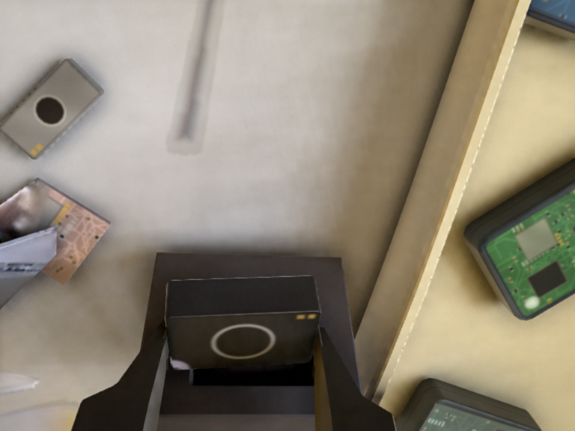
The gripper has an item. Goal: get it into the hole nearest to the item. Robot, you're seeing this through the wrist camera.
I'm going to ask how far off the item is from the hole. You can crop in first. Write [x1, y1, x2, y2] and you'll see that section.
[100, 151, 380, 431]
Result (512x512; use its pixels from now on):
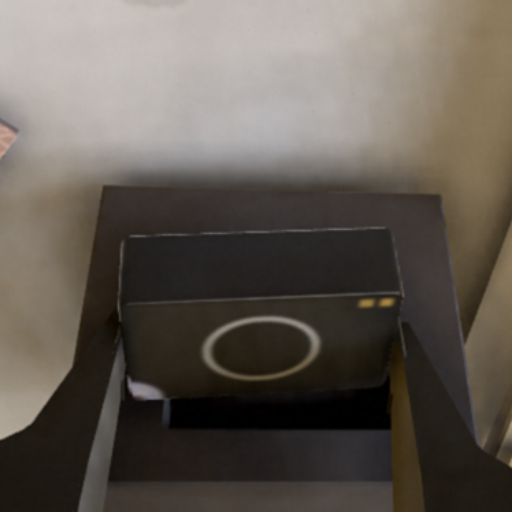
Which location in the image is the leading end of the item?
[257, 361]
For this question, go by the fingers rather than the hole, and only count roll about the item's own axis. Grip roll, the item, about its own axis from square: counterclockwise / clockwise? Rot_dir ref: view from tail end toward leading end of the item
counterclockwise
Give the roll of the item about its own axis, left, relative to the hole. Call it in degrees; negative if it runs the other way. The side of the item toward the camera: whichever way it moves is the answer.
-4
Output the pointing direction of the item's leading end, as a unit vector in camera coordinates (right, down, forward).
[-0.08, 0.70, 0.71]
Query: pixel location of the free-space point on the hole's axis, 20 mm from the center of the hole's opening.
[295, 316]
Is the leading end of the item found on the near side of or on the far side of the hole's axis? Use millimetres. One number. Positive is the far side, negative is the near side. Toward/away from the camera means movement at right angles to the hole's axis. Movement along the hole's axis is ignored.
0
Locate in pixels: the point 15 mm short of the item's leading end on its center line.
[260, 302]
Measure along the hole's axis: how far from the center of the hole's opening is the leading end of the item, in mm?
8 mm
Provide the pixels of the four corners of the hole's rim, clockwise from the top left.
[167, 359], [405, 361], [412, 430], [161, 428]
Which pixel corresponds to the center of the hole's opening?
[288, 394]
